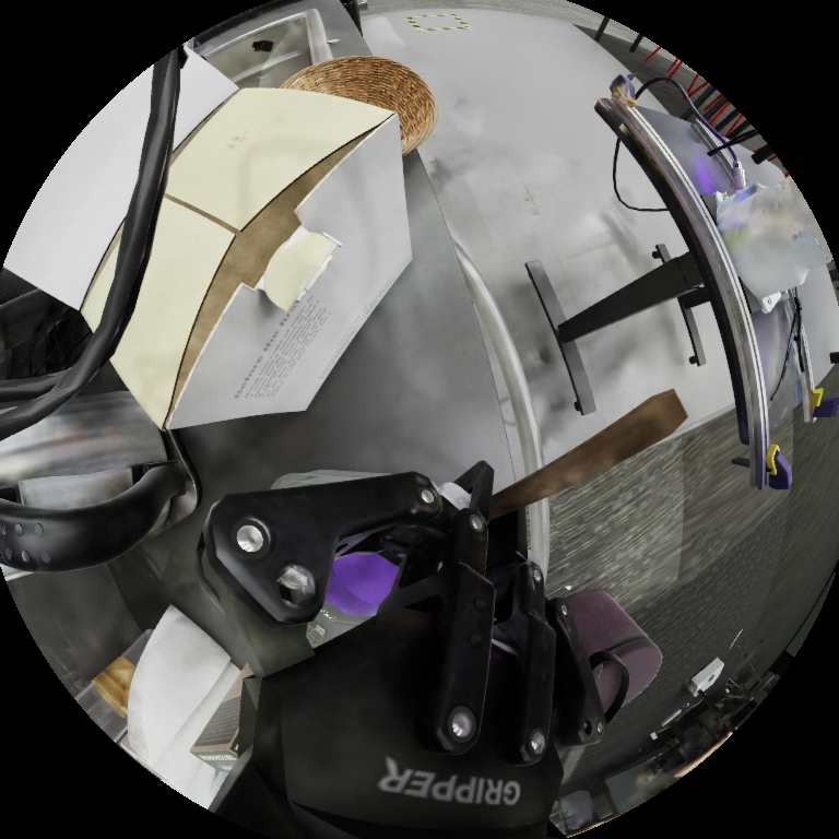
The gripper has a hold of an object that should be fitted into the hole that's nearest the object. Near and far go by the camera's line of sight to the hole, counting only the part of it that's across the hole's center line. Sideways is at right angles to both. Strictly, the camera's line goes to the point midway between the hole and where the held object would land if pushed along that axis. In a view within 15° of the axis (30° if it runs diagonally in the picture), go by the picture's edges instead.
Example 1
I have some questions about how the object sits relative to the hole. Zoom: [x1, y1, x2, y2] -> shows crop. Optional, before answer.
[350, 500, 460, 610]
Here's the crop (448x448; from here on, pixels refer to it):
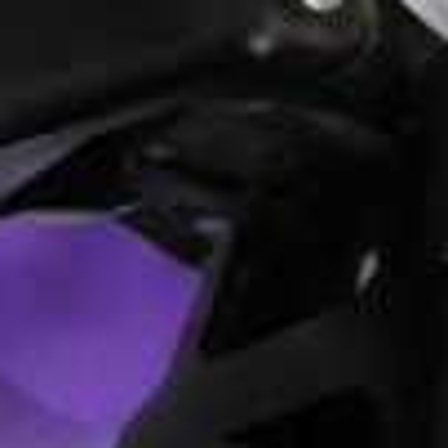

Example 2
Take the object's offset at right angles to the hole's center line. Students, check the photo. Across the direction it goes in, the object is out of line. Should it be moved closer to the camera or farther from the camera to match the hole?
Closer

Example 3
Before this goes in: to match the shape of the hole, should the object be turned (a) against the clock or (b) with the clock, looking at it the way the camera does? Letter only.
a

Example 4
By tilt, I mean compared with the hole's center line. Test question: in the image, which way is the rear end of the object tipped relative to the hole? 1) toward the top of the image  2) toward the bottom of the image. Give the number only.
2

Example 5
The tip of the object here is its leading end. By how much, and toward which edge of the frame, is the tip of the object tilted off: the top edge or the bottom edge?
11° toward the top edge
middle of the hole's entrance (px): [135, 210]
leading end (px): [165, 196]
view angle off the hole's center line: 32°
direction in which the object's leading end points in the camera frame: [-0.59, 0.50, 0.64]
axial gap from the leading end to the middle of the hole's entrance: 2.7 mm
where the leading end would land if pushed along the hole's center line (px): [157, 202]
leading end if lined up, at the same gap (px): [142, 204]
